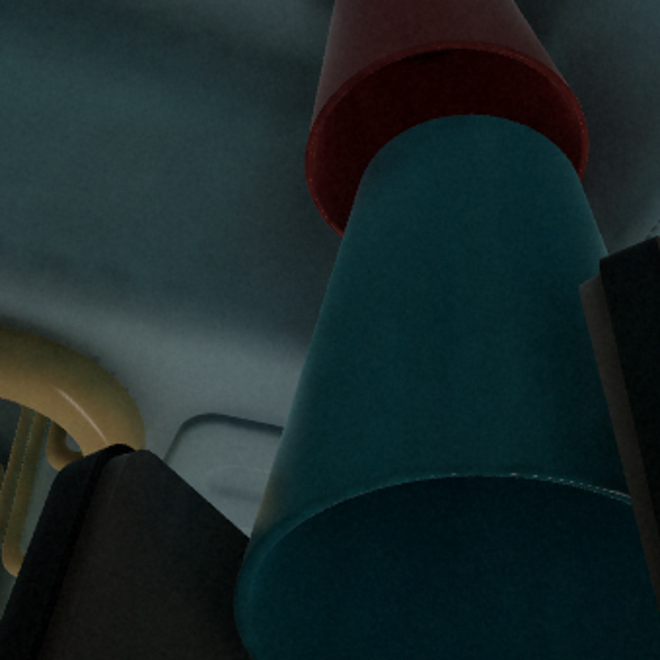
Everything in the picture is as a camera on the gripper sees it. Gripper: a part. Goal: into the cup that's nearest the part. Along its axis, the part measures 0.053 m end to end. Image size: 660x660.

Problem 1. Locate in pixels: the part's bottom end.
[469, 207]

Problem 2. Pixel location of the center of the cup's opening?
[448, 164]

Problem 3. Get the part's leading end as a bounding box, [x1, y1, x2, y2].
[355, 113, 583, 291]

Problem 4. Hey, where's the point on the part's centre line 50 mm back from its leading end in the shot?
[481, 587]

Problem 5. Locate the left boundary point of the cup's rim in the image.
[316, 190]

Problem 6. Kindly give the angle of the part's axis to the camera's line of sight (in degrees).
40°

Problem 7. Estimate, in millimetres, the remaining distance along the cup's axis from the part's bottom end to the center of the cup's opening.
9.2 mm

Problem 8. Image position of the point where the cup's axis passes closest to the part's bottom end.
[456, 207]

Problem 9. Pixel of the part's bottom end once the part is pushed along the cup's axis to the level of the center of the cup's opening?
[460, 165]

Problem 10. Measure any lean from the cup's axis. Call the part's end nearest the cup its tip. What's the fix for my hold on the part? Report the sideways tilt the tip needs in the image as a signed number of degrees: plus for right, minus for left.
-7°

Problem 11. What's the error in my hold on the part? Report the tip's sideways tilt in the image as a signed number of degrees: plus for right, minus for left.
7°

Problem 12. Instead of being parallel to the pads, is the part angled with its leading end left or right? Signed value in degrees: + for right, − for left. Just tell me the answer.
+1

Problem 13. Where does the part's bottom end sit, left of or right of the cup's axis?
right

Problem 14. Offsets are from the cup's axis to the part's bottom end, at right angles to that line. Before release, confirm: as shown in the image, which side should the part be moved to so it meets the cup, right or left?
Left

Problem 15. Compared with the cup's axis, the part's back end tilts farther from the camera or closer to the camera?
closer

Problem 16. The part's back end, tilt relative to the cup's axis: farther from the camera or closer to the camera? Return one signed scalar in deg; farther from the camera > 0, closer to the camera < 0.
-3
